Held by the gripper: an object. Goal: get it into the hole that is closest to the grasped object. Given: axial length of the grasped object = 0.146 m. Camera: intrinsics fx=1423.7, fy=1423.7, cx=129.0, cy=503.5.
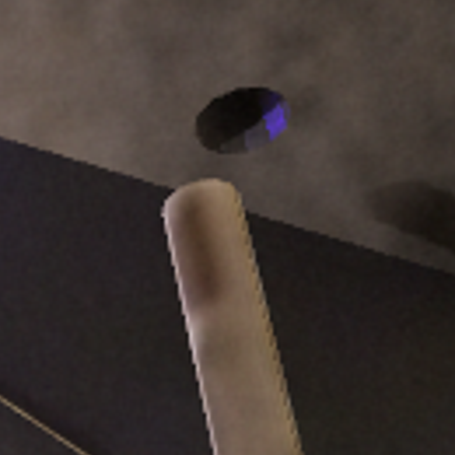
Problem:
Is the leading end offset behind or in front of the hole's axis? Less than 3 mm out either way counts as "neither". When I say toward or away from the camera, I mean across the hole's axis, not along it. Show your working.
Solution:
Leading end at [201, 204], hole at [242, 121]
Gap along the axis ≈ 12.8 mm
Pushed straight in, it lands at [178, 106]
Its miss has a component of 31.2 px toward the viewer
Scale that way ≈ 6.1 px/mm
Offset = 31.2 / 6.1 = 5.1 mm
Answer: in front

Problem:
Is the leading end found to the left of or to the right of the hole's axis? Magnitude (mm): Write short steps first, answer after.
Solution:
Leading end at [201, 204], hole at [242, 121]
Gap along the axis ≈ 12.8 mm
Pushed straight in, it lands at [178, 106]
Its miss has a component of 58.4 px to the left
Scale that way ≈ 9.4 px/mm
Offset = 58.4 / 9.4 = 6.2 mm
Answer: 6.2 mm left

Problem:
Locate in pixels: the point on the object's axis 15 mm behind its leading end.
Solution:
[229, 328]

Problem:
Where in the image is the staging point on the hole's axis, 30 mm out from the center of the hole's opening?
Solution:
[302, 355]

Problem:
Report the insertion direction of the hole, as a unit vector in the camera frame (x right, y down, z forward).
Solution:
[-0.17, -0.89, 0.42]

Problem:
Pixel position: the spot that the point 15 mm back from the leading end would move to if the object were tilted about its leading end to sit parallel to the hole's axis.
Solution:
[229, 327]

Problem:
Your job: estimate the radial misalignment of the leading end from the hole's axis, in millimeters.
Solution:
8.0
